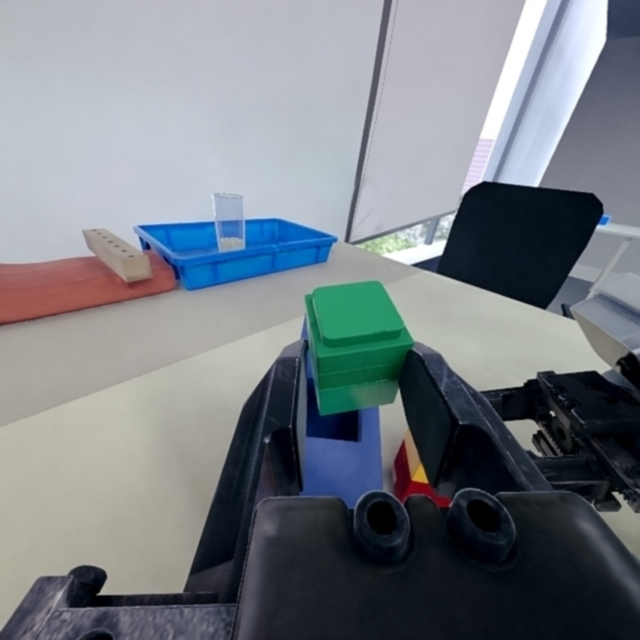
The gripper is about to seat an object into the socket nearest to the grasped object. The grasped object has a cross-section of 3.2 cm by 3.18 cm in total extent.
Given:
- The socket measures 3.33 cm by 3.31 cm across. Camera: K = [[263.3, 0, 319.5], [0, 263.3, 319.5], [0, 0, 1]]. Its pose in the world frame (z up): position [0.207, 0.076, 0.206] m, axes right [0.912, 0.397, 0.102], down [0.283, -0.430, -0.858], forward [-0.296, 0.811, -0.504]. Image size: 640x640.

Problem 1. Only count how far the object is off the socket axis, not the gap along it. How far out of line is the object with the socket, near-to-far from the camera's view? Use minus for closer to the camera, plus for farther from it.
+1.2 mm
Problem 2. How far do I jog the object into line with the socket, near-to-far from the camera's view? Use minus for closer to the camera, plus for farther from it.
-1.2 mm
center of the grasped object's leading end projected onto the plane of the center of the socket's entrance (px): [345, 406]
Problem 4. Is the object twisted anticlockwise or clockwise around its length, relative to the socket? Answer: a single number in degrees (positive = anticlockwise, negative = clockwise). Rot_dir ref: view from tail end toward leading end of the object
16
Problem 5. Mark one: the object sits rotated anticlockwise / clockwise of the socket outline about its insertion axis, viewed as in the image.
anticlockwise
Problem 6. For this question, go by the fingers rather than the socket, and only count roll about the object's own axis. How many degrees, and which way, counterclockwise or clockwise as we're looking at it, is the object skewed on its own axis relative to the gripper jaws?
9 degrees counterclockwise
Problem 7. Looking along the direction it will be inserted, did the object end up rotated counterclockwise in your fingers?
Yes
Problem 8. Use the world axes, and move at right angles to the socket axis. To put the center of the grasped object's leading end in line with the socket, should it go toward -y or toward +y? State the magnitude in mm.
-y, 3.5 mm
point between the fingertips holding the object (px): [354, 340]
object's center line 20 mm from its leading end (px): [351, 349]
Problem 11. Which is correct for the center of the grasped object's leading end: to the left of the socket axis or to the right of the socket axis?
right
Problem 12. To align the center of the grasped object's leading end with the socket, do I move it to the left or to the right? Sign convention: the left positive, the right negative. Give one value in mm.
8.0
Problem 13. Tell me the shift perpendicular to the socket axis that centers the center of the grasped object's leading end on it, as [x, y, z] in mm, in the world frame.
[-7.2, -3.5, -1.2]
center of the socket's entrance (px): [330, 407]
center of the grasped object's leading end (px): [348, 377]
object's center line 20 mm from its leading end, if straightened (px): [351, 352]
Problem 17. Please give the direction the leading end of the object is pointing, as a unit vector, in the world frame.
[0.02, 0.26, -0.96]
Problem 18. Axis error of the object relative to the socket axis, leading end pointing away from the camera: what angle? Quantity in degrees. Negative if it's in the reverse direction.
-4
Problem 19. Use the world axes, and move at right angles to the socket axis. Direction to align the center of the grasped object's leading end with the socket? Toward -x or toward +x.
-x
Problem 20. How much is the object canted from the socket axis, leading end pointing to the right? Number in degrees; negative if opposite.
0
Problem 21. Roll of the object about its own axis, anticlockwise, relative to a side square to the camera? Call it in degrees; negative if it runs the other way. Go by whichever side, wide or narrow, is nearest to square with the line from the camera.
18
